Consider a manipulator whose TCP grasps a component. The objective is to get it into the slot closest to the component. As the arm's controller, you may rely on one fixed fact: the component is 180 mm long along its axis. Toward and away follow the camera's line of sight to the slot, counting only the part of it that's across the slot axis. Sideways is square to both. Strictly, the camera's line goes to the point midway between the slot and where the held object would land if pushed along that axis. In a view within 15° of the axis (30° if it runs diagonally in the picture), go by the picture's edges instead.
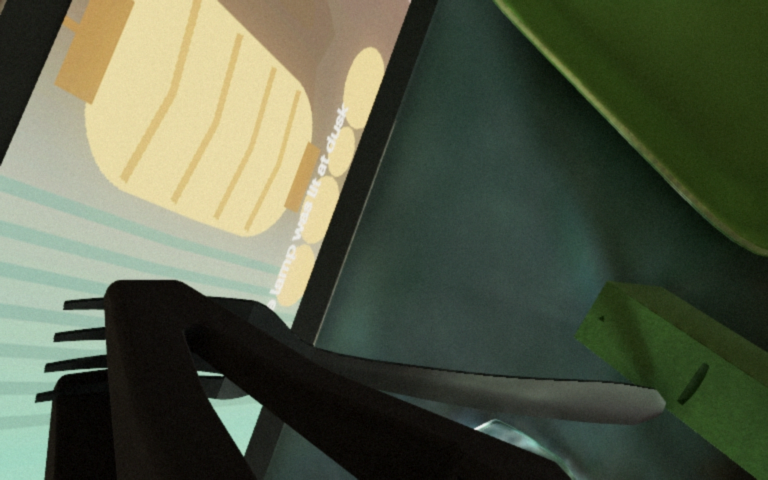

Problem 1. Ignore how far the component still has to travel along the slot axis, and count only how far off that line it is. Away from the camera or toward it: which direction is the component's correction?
Toward the camera.
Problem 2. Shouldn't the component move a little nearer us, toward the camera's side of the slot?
Yes
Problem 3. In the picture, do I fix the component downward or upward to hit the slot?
Fix it upward in the picture.
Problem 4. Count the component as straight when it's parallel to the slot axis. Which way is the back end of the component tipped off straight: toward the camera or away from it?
The back end is tipped away from the camera.
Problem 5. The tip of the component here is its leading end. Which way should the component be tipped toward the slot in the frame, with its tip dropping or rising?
rising
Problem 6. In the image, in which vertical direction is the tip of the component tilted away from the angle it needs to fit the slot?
Down
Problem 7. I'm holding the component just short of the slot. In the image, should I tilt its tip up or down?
Up
